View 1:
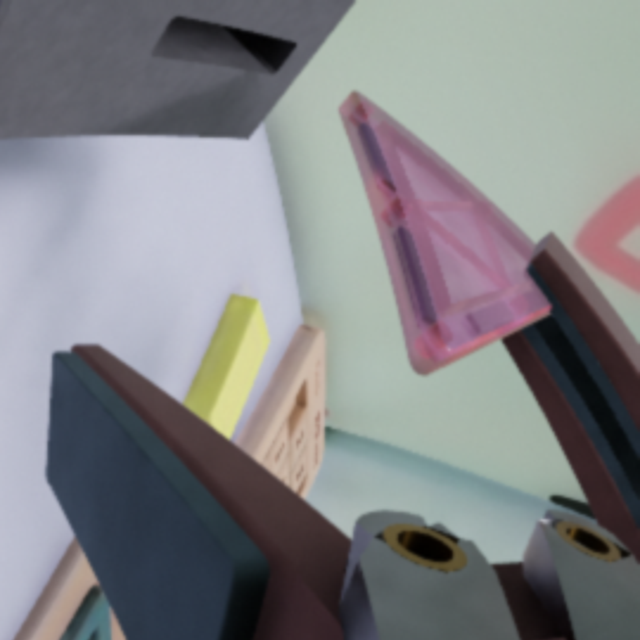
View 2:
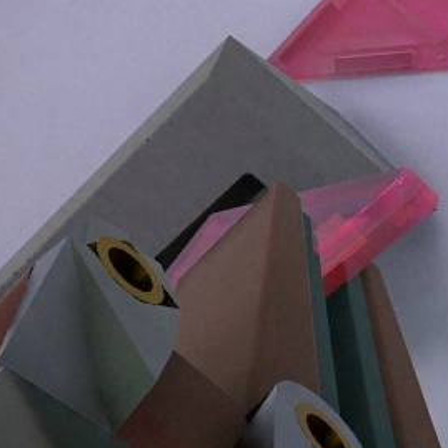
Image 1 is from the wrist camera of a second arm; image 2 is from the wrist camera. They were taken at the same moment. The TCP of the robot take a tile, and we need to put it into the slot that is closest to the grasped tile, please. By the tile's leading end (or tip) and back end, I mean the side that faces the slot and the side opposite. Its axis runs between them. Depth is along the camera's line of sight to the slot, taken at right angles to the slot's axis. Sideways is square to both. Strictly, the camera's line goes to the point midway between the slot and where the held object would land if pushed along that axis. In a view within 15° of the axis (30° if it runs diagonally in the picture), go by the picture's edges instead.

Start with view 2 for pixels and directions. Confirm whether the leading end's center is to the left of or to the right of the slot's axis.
right
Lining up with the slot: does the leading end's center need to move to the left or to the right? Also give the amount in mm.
left, 2.9 mm
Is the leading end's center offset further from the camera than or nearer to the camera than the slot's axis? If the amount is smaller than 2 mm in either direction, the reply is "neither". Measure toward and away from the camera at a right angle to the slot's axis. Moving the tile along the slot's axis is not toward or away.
nearer
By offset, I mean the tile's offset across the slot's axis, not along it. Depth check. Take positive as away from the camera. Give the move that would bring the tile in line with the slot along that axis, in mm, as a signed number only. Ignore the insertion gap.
+17.3
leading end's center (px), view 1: [346, 99]
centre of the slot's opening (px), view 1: [230, 47]
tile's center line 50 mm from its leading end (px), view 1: [517, 311]
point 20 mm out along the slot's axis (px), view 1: [301, 120]
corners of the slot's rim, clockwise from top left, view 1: [173, 15], [298, 43], [274, 75], [148, 56]
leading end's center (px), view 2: [223, 224]
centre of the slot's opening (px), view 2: [199, 246]
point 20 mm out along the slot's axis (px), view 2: [177, 303]
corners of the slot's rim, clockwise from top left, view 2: [120, 289], [247, 170], [283, 201], [154, 317]
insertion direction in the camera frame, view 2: [0.17, -0.37, 0.92]
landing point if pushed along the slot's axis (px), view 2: [238, 181]
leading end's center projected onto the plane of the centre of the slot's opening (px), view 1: [289, 42]
